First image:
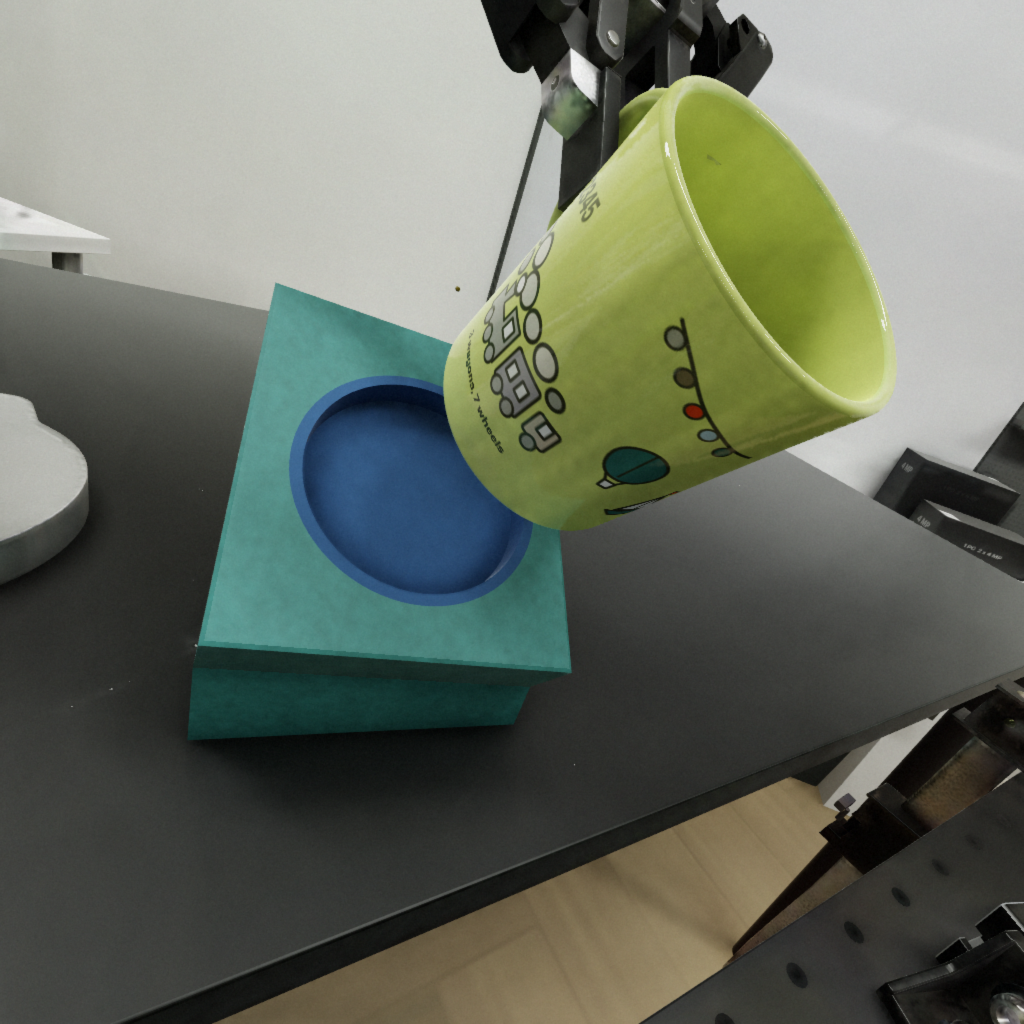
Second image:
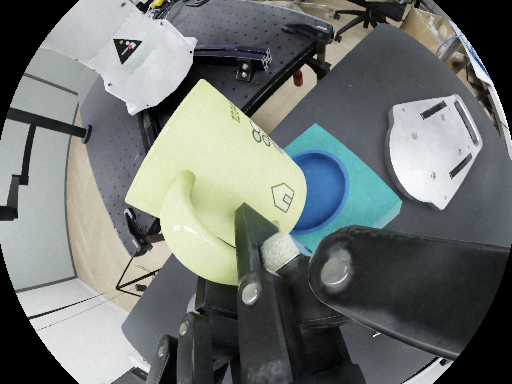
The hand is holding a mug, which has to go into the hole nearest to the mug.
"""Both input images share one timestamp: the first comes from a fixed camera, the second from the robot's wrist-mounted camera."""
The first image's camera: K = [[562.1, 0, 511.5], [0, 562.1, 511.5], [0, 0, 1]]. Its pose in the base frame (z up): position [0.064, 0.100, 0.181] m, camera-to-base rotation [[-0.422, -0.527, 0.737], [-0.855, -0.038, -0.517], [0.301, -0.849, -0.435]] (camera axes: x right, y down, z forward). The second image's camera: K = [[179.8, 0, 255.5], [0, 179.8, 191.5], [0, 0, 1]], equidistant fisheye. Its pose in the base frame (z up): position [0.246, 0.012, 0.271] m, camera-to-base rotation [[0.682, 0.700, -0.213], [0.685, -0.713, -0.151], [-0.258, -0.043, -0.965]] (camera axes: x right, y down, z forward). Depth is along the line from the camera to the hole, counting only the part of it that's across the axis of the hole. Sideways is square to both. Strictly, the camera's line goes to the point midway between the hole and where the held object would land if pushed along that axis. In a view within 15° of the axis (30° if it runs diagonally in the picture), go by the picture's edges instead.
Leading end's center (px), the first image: [545, 419]
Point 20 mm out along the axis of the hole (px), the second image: [294, 178]
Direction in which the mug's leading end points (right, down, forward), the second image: [0.68, 0.45, 0.58]
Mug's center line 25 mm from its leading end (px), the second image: [241, 189]
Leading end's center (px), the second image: [263, 203]
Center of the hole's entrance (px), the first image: [424, 482]
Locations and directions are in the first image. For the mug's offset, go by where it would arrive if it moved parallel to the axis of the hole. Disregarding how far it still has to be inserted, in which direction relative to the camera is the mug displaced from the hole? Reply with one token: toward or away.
away
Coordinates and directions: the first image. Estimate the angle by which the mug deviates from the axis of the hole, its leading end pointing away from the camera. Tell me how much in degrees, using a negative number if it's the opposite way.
3
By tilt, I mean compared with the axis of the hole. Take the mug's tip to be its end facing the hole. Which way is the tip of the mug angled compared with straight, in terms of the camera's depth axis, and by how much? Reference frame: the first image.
Away from the camera, 3°
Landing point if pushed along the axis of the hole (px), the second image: [284, 217]
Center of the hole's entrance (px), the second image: [303, 188]
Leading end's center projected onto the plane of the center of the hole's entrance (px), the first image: [497, 468]
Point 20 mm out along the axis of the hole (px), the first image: [445, 455]
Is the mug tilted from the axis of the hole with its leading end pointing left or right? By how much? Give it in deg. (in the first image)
7 degrees left
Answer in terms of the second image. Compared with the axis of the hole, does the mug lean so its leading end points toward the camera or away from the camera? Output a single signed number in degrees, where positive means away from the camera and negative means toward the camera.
-7
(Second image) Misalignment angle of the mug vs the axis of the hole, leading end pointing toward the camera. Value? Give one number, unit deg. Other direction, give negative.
7
